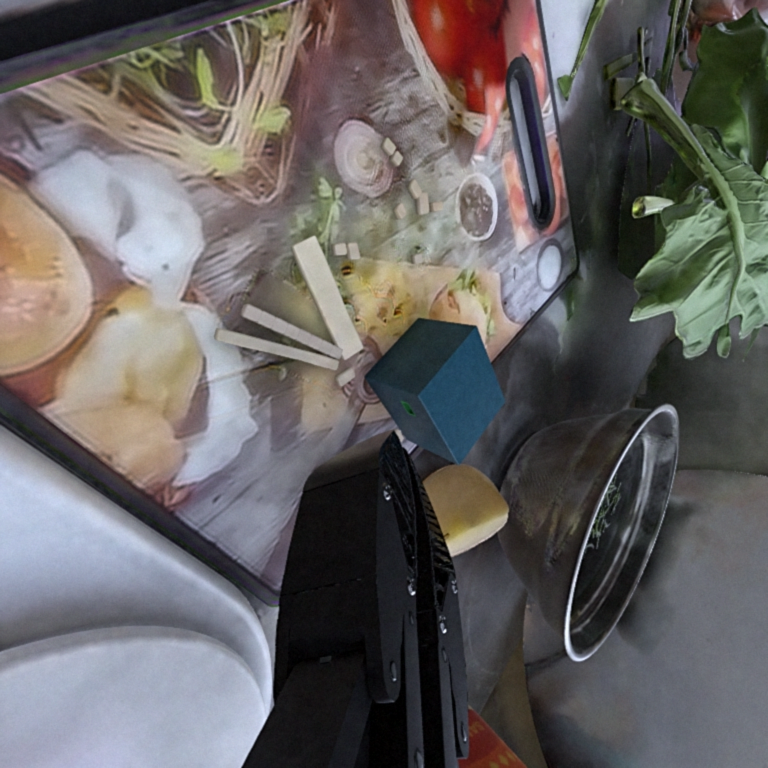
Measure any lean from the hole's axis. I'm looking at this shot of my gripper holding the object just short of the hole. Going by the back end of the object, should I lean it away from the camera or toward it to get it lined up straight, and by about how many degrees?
Away from the camera, 7°

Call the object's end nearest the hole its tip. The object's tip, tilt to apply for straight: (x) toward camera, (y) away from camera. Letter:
x

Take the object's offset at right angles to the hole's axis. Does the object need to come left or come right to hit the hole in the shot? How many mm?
Left, 3.9 mm

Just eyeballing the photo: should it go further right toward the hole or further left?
It should go further left.
